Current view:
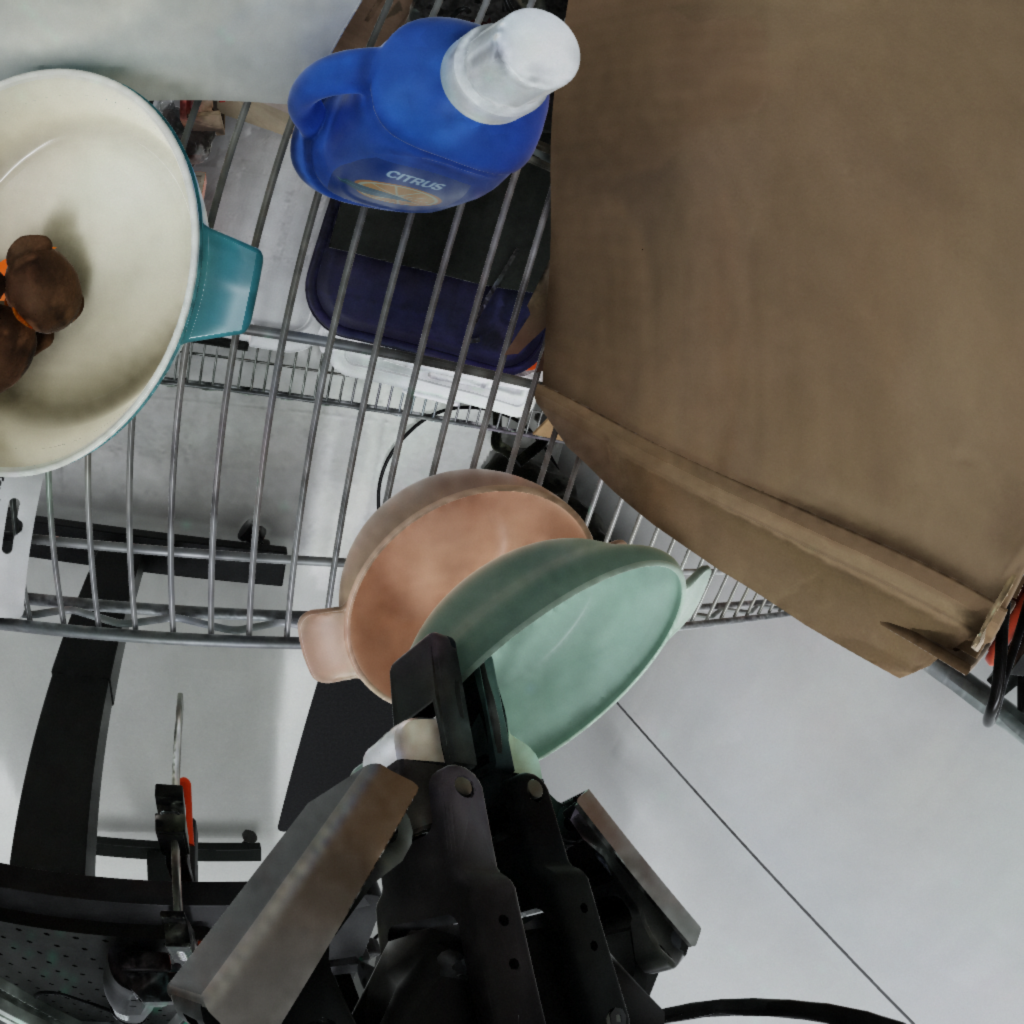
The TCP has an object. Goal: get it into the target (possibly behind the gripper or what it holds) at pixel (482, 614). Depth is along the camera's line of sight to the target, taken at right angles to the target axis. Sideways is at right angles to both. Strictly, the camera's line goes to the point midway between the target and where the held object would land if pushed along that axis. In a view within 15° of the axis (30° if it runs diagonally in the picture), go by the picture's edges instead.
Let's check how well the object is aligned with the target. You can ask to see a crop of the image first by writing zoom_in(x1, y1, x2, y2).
zoom_in(280, 240, 730, 690)
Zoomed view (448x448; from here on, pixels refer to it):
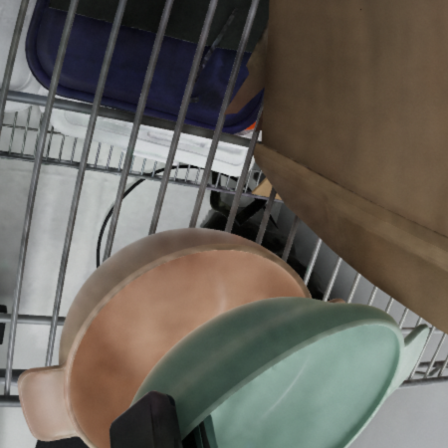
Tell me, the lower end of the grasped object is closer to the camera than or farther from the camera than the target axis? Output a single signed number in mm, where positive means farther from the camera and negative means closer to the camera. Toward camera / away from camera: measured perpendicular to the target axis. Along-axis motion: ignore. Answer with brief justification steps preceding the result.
Leading end at (221, 379), target at (201, 372)
Gap along the axis ≈ 23.3 mm
Pushed straight in, it lands at (197, 347)
Its miss has a component of 22.1 px closer to the camera
Scale that way ≈ 1.74 px/mm
Offset = 22.1 / 1.74 = 12.7 mm
Answer: -12.7
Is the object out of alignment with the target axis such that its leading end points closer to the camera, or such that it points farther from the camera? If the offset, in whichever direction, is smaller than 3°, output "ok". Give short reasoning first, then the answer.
Leading end at (221, 379)
30 mm back along its center line: (266, 436)
If it were straight, that would be at (258, 428)
The difference has a component of 13.8 px farther from the camera
At about 1.72 px/mm, that's 13.8 / 1.72 = 8.0 mm
Its rear end leans asin(8.0 / 30) = 15° that way, so its leading end points closer to the camera
Answer: Closer
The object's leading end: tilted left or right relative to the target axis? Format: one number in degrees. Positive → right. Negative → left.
-2
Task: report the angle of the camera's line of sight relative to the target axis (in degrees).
43
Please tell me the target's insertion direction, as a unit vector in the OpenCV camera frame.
[-0.43, -0.41, 0.80]
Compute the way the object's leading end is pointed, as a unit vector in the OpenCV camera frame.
[-0.55, -0.57, 0.61]
